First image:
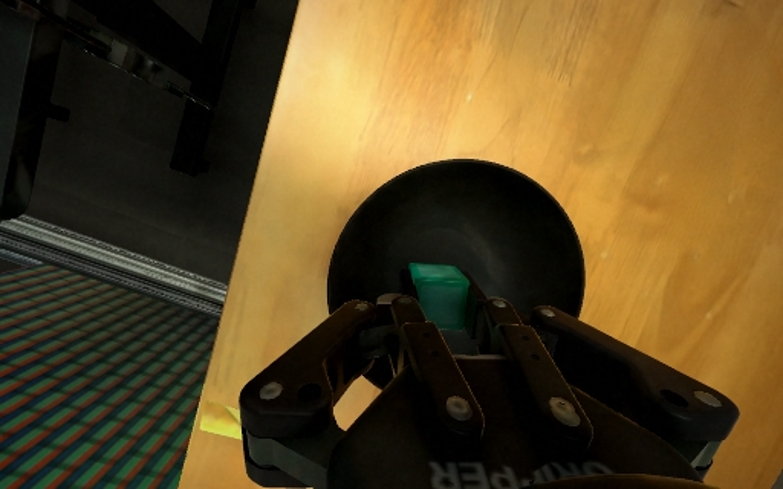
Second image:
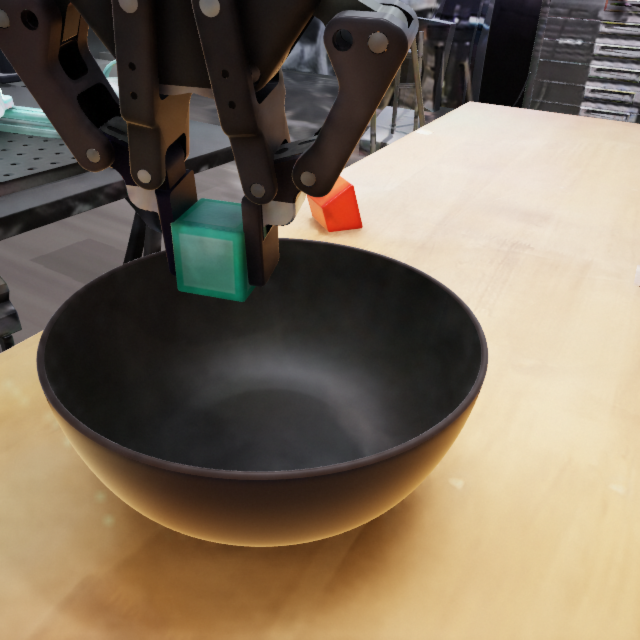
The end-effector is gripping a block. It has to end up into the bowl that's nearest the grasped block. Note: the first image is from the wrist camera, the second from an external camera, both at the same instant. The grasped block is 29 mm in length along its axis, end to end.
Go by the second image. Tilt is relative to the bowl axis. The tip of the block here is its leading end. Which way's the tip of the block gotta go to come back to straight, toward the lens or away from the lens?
Toward

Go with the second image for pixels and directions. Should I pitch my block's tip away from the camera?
No.

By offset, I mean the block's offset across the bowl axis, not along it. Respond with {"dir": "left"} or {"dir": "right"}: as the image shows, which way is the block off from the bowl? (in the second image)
{"dir": "left"}

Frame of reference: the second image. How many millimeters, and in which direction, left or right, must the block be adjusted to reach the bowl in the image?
18 mm, right

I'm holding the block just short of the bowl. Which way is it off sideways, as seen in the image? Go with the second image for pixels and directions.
Left.

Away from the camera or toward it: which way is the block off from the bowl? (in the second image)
away

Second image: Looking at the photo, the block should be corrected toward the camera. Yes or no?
Yes

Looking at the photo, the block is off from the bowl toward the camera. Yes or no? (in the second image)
No
